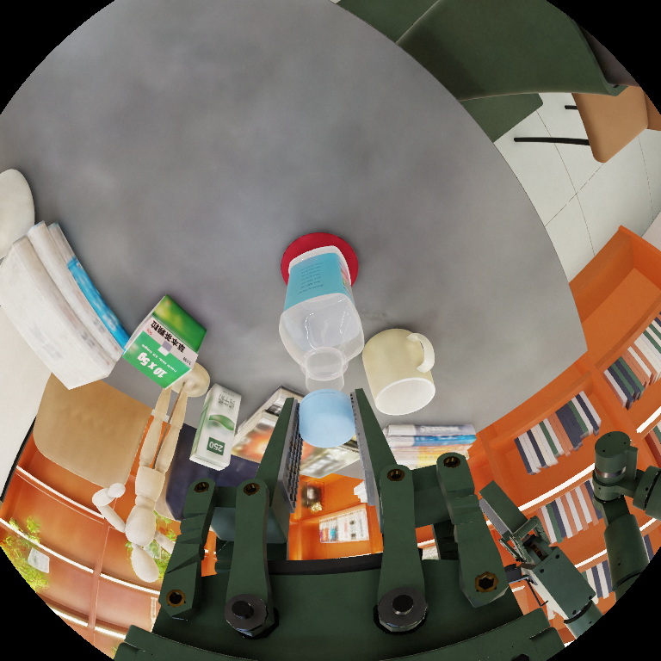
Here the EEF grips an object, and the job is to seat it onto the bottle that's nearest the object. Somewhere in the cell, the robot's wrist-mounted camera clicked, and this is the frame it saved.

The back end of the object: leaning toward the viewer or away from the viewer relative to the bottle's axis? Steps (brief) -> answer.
If it were straight, the object would be seen about 56° from end-on
It's seen about 46° from end-on
Its back end leans 56 - 46 = 10° toward the viewer, so its leading end points away from the viewer
So: Toward

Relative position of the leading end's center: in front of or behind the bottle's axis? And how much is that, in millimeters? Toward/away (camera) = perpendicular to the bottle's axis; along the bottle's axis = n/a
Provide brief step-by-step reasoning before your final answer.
Leading end at [326, 407], bottle at [324, 365]
Gap along the axis ≈ 38.0 mm
Pushed straight on, it lands at [323, 361]
Its miss has a component of 3.6 px toward the viewer
Scale that way ≈ 1.0 px/mm
Offset = 3.6 / 1.0 = 3.6 mm
So: In front, 3.6 mm

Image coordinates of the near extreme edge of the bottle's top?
[323, 347]

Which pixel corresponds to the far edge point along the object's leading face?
[327, 424]

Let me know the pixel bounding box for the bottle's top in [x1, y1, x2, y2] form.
[299, 347, 348, 381]

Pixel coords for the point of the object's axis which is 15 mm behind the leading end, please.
[327, 427]

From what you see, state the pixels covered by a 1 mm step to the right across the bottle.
1.4

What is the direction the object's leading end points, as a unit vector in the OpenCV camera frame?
[-0.06, -0.50, 0.86]

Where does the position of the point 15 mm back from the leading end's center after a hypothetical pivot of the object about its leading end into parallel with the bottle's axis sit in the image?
[327, 429]
